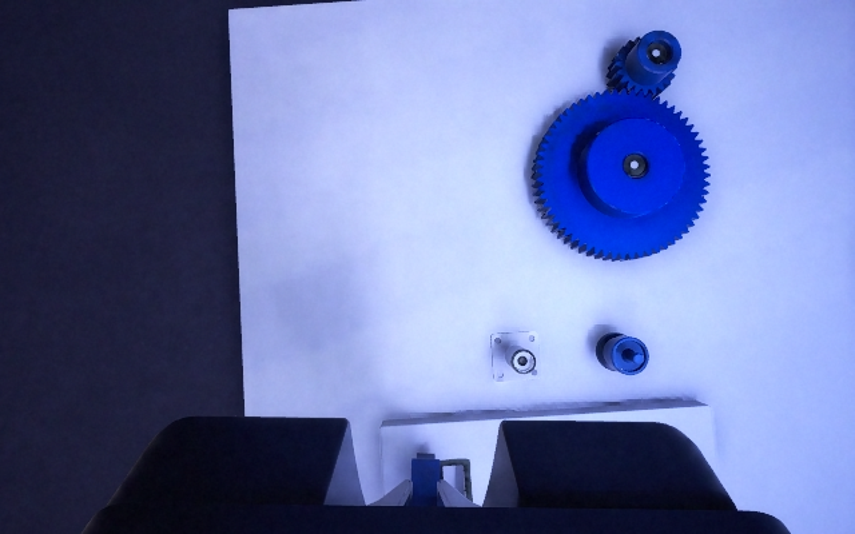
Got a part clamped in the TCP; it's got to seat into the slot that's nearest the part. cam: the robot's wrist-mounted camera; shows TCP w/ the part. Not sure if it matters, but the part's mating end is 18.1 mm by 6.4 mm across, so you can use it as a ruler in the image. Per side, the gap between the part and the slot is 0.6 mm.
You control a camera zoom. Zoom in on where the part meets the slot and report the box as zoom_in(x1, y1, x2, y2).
zoom_in(350, 394, 490, 534)
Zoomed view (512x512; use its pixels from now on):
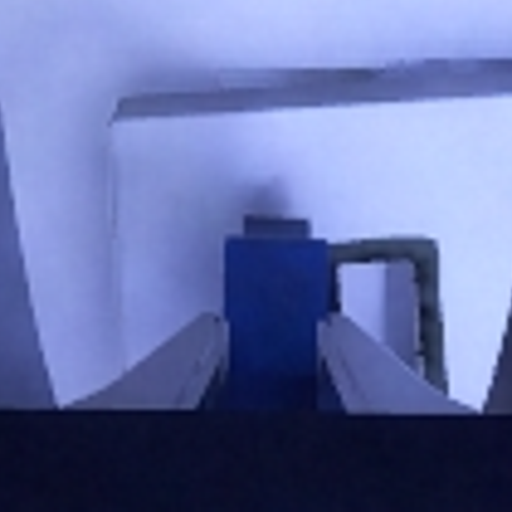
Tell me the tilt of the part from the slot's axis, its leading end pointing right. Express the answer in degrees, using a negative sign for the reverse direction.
-1
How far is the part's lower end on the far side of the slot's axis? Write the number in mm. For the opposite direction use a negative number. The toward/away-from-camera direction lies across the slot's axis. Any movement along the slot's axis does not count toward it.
-5.3
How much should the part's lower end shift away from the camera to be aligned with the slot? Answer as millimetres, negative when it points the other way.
5.3
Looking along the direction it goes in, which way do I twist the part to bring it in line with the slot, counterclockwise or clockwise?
Twist it 6° counterclockwise.
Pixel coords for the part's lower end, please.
(273, 314)
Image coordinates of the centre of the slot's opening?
(383, 364)
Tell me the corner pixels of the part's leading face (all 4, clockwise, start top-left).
(243, 216), (310, 218), (303, 414), (235, 411)
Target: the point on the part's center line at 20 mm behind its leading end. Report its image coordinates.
(272, 404)
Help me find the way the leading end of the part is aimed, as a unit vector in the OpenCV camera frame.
[0.00, 0.06, 1.00]
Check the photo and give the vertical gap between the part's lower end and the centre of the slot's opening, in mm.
0.7 mm
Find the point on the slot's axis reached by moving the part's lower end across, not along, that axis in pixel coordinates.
(383, 368)
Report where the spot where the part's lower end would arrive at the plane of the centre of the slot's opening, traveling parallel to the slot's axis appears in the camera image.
(273, 312)
